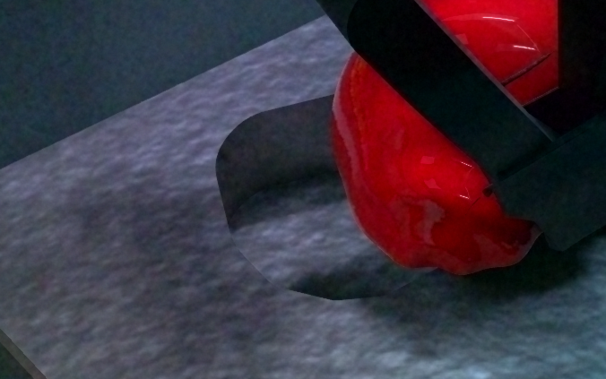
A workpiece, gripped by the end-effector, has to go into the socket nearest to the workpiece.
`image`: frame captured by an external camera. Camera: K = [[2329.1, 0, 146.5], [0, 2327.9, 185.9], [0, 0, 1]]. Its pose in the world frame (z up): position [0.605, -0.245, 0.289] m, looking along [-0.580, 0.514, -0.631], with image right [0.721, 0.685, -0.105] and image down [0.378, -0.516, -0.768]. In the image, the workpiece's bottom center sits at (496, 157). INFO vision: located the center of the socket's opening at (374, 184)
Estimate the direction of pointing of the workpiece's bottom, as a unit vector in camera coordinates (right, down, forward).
[0.23, 0.76, 0.61]

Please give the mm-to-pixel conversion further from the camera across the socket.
3.9

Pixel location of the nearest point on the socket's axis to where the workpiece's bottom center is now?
(371, 137)

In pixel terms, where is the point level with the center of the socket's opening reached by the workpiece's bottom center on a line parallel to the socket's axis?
(497, 204)

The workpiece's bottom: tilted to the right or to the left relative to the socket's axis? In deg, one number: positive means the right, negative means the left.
7

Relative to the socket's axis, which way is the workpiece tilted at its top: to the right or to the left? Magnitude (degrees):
7° left

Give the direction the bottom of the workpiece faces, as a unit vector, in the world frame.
[0.10, 0.08, -0.99]

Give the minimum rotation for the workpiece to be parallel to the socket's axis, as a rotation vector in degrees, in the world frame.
[-5, 6, 0]

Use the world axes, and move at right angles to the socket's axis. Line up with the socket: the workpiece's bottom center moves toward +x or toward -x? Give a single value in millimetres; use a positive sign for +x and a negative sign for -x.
-19.2

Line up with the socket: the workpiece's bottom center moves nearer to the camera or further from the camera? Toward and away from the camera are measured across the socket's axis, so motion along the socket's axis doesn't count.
Further

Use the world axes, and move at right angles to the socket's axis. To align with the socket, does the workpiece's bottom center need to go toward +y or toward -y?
-y
